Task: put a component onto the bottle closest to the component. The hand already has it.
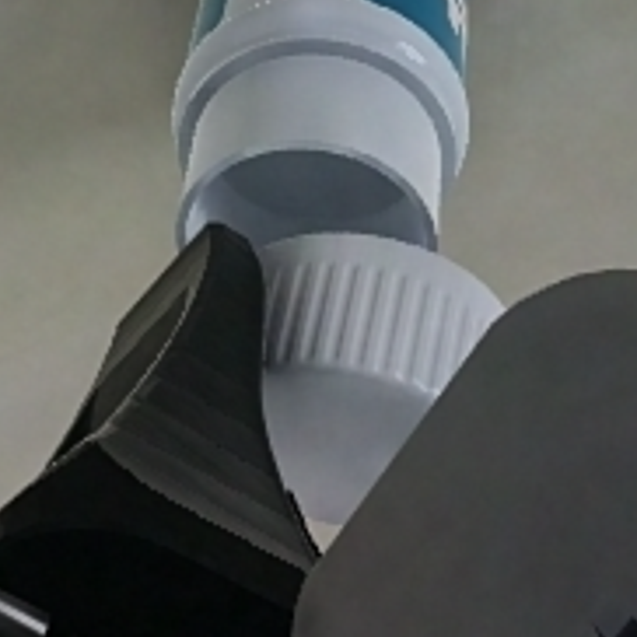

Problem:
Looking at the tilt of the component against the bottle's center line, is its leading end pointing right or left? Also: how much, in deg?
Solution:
right, 5 degrees

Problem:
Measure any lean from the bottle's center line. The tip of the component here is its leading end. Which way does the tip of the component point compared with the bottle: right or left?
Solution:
Right

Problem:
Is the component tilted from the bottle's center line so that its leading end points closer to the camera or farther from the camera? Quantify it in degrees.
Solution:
closer, 11 degrees

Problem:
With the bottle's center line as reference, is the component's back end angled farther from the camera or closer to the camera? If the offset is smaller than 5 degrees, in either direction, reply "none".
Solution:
farther

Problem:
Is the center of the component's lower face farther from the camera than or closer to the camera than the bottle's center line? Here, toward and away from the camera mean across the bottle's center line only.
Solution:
farther

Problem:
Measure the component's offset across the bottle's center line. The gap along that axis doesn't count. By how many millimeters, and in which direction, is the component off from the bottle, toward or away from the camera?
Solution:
8.2 mm away from the camera
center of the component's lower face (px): [364, 327]
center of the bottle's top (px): [305, 246]
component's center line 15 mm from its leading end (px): [343, 433]
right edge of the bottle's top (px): [437, 258]
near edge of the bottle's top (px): [313, 139]
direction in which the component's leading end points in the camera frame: [0.20, -0.82, 0.53]
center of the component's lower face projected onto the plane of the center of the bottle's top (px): [366, 303]
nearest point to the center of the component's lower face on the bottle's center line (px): [302, 270]
